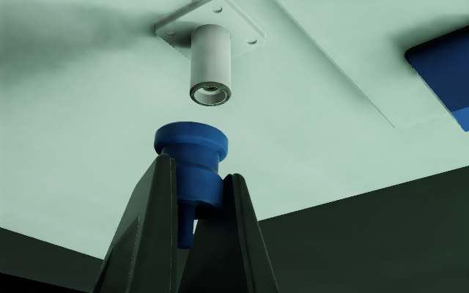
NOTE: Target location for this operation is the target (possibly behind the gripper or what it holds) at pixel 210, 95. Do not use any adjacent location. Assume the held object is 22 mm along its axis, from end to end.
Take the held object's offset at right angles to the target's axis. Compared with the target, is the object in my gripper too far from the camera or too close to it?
It's too far from the camera.
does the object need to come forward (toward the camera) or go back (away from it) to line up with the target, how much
forward, 2.5 mm
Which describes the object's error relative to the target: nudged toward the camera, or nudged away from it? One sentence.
It's nudged away from the camera.
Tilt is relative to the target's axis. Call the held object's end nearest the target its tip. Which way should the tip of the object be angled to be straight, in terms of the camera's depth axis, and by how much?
Away from the camera, 4°
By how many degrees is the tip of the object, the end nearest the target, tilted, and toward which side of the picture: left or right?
3° to the right
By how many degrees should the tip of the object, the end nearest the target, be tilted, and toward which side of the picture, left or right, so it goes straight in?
3° to the left
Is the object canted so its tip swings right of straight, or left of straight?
Right
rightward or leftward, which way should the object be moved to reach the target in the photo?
rightward
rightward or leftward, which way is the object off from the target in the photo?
leftward
